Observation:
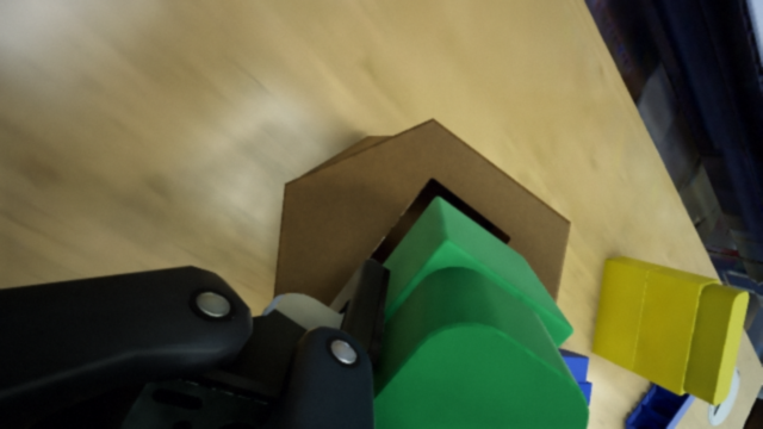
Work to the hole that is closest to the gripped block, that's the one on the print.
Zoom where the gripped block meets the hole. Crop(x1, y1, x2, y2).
crop(180, 9, 600, 429)
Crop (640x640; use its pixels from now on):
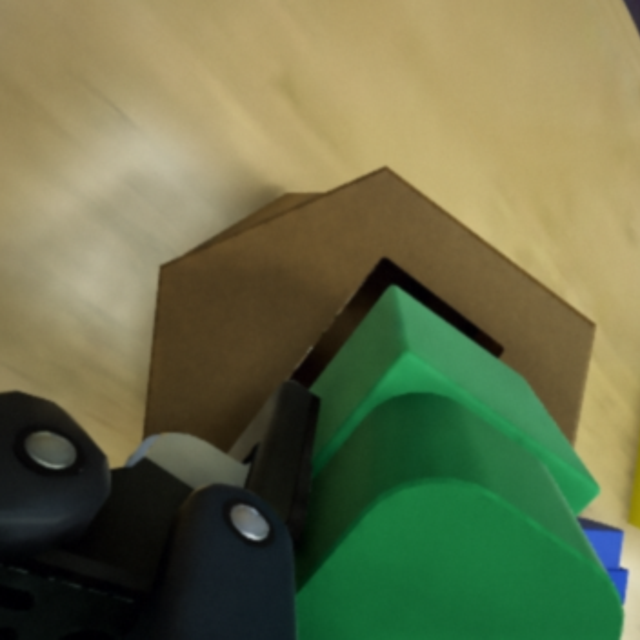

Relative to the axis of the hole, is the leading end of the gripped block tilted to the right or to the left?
Left

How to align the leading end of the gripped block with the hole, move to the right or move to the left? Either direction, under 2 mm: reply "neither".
Left

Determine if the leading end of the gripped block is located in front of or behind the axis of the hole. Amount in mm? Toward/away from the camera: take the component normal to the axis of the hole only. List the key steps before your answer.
Leading end at x=358, y=453, hole at x=351, y=416
Gap along the axis ≈ 12.7 mm
Pushed straight in, it lands at x=361, y=434
Its miss has a component of 15.3 px away from the viewer
Scale that way ≈ 4.44 px/mm
Offset = 15.3 / 4.44 = 3.4 mm
Answer: 3.4 mm behind

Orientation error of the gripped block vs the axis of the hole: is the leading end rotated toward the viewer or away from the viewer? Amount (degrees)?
9° toward

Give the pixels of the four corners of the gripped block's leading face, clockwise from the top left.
x=391, y=282, x=526, y=379, x=329, y=598, x=209, y=518

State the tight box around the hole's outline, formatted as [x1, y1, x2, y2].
[209, 254, 506, 568]

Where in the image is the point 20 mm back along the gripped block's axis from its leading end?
x=356, y=512

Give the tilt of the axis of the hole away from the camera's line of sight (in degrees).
16

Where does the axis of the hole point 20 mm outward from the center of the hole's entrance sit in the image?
x=344, y=445

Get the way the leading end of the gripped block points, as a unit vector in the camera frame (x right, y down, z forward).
[0.10, -0.26, 0.96]

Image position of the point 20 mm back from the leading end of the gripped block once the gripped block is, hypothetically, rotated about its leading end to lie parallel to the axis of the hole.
x=351, y=492

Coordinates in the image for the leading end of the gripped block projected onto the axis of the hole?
x=346, y=433
